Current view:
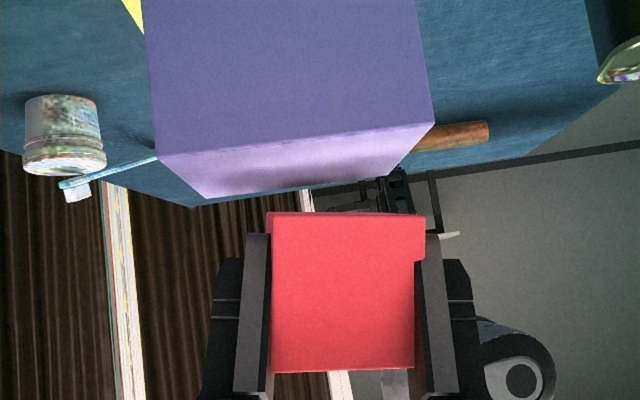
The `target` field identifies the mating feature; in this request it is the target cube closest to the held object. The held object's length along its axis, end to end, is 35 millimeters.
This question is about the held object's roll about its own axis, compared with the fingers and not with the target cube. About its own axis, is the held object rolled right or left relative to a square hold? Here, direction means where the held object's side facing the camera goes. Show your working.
Across its leading end, its midline runs from (269, 212) to (403, 213)
Square in the fingers, that would run from (269, 212) to (405, 214)
So it's rolled about 8° right
=> right
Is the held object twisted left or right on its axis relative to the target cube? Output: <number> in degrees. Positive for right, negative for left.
5
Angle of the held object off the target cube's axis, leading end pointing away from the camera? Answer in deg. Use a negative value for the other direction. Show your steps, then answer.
If it were straight, the held object would be seen about 84° from end-on
It's seen about 91° from end-on
Its tail end leans 91 - 84 = 7° farther from the camera, so its leading end points closer to the camera
=> -7
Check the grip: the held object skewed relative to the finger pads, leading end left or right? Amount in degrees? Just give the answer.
0 deg
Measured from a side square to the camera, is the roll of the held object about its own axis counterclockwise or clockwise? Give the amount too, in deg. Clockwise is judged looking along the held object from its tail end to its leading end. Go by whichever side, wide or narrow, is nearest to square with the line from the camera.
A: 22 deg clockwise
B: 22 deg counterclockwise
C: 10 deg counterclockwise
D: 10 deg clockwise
D
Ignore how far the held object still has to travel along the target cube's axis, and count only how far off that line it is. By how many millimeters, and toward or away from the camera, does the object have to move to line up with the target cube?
19.9 mm toward the camera.
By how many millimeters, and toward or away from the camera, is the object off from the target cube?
19.9 mm away from the camera.
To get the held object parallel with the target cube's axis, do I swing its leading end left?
yes
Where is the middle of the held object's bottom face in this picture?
(337, 213)
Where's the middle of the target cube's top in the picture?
(298, 169)
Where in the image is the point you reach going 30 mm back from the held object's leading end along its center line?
(336, 329)
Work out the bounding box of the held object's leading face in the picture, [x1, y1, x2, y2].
[265, 211, 426, 215]
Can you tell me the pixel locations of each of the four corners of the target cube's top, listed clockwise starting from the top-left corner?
(154, 159), (438, 124), (389, 175), (204, 199)
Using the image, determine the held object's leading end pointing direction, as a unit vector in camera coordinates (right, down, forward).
[0.01, -1.00, 0.00]
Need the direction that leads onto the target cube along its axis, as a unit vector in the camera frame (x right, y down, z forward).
[-0.14, -0.98, 0.13]
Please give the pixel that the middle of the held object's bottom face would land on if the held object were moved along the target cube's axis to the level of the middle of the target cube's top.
(332, 179)
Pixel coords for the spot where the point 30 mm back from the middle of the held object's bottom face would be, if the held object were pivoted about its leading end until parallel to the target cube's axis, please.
(354, 331)
